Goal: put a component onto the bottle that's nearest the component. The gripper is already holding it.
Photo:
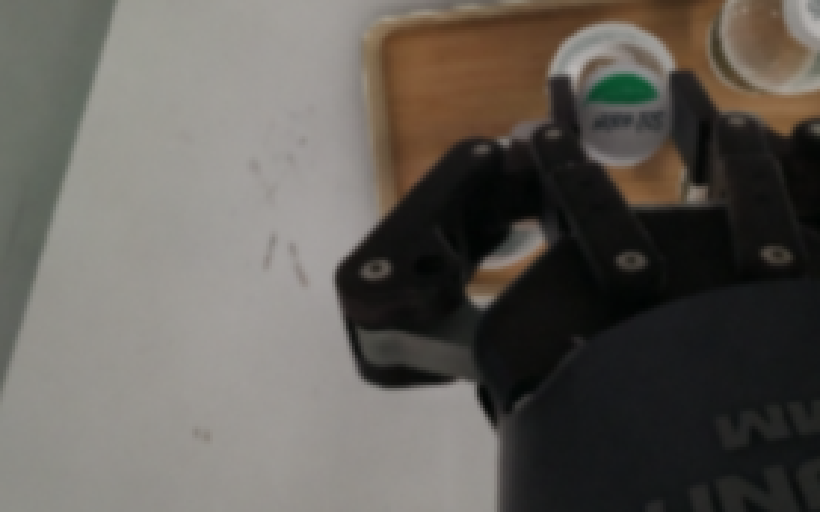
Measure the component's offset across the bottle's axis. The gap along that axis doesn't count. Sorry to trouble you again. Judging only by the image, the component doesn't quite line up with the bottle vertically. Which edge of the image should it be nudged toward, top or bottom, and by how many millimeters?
Top, 11.0 mm

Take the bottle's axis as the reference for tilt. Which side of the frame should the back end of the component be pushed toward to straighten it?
Left

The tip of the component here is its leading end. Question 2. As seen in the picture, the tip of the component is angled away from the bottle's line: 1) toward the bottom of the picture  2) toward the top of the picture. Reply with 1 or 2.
1

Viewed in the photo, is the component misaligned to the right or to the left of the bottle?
Right

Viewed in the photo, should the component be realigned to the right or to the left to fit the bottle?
Left
